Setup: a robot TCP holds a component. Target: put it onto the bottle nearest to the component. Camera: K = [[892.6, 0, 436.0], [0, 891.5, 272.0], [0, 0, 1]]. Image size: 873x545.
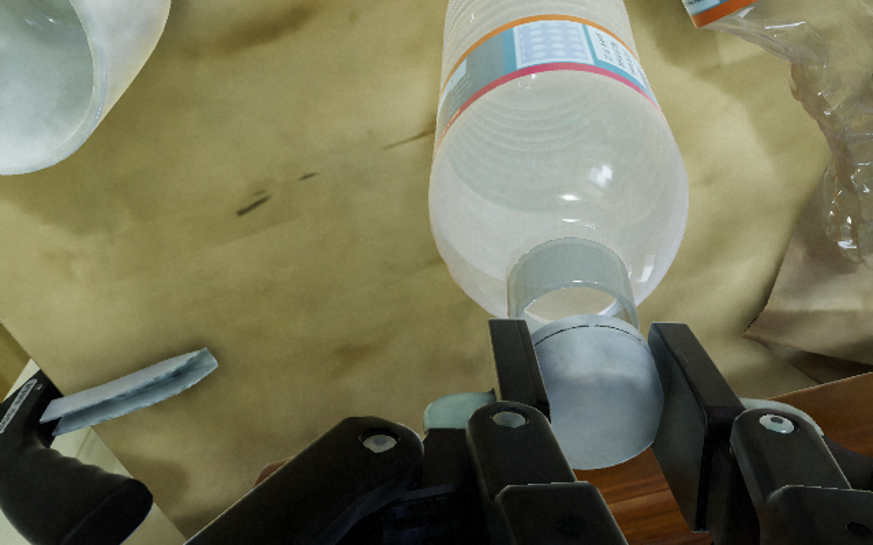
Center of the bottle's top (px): [574, 333]
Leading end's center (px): [581, 366]
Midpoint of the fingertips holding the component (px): [582, 363]
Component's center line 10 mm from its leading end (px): [589, 402]
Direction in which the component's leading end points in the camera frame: [-0.03, -0.58, 0.81]
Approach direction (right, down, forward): [0.04, -0.57, 0.82]
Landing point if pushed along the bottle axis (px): [576, 333]
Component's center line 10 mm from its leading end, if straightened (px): [585, 402]
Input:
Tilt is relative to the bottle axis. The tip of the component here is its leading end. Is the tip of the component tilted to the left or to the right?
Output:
The tip is tilted to the left.
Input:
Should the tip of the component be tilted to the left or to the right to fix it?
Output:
The tip should be tilted to the right.
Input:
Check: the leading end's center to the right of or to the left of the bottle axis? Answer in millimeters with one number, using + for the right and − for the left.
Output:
0
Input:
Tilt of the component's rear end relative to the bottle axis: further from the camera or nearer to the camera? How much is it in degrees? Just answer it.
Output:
2° further
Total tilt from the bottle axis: 4°
